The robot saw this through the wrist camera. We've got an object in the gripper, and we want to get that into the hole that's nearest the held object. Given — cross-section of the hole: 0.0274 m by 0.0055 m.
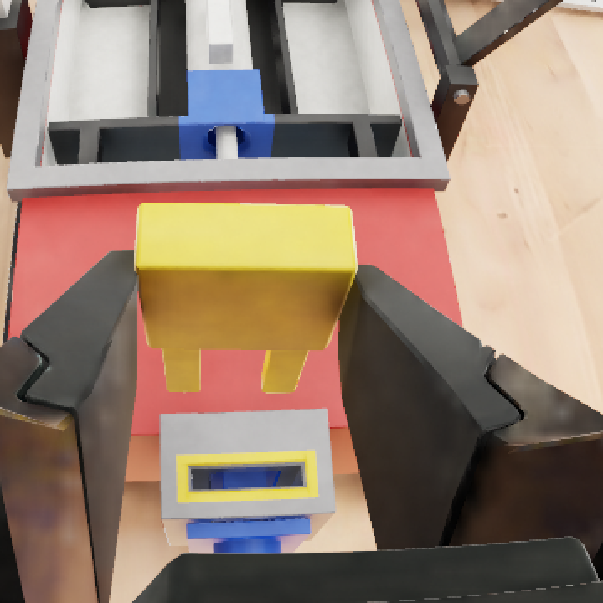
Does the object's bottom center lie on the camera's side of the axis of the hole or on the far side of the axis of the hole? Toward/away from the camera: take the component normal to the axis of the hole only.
far side
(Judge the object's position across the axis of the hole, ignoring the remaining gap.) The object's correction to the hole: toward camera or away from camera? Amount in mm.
Toward camera, 10.6 mm.
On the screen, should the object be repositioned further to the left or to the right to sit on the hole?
It should be repositioned further to the right.
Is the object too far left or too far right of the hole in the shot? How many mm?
Left, 6.5 mm
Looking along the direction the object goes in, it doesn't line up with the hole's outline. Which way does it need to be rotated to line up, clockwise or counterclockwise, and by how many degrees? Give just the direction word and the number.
counterclockwise 2
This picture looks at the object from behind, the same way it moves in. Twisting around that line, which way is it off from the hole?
Clockwise.
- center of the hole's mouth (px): (247, 476)
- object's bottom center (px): (230, 389)
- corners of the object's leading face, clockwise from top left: (171, 383), (288, 384), (289, 395), (171, 394)
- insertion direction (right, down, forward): [0.01, 0.45, 0.89]
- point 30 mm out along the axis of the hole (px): (254, 442)
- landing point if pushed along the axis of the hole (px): (226, 431)
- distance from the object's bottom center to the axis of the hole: 12.5 mm
